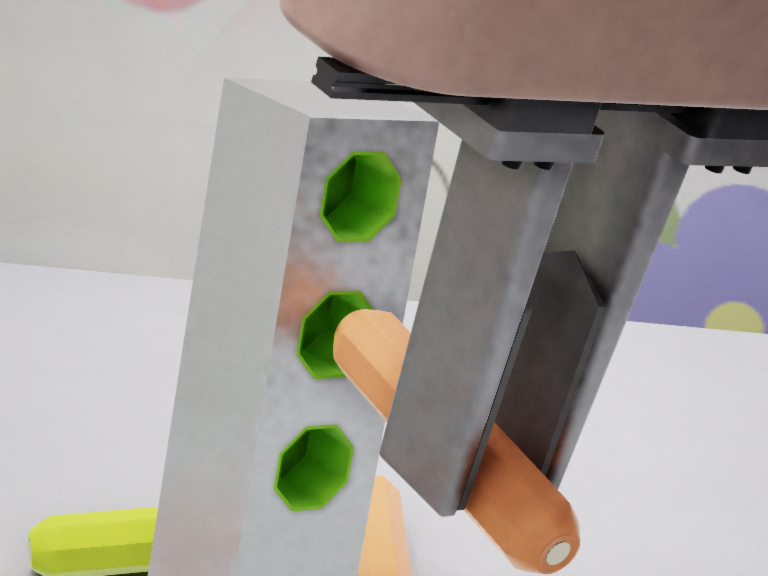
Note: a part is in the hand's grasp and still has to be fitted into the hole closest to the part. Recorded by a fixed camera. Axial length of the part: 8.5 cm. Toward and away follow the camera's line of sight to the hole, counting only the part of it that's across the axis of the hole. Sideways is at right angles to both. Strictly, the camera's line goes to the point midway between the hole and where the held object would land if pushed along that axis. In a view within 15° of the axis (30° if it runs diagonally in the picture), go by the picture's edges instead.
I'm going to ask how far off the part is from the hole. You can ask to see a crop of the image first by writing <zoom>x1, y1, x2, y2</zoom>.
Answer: <zoom>270, 220, 500, 450</zoom>
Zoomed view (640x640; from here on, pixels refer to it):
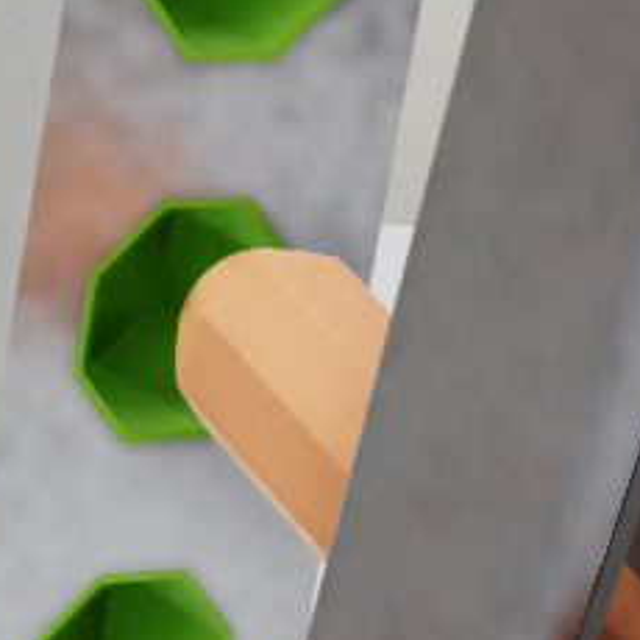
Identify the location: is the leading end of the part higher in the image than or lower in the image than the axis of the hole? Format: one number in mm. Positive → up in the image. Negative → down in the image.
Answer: 3.3
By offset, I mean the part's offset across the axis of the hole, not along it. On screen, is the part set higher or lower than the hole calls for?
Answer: higher
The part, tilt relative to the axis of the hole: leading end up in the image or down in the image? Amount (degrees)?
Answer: 13° up
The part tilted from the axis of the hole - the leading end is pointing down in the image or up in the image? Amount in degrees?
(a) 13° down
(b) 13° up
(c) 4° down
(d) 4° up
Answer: b
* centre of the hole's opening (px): [186, 319]
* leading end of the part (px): [235, 302]
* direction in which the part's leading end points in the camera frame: [-0.51, -0.54, 0.67]
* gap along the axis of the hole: 6.1 mm
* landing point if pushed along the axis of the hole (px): [194, 279]
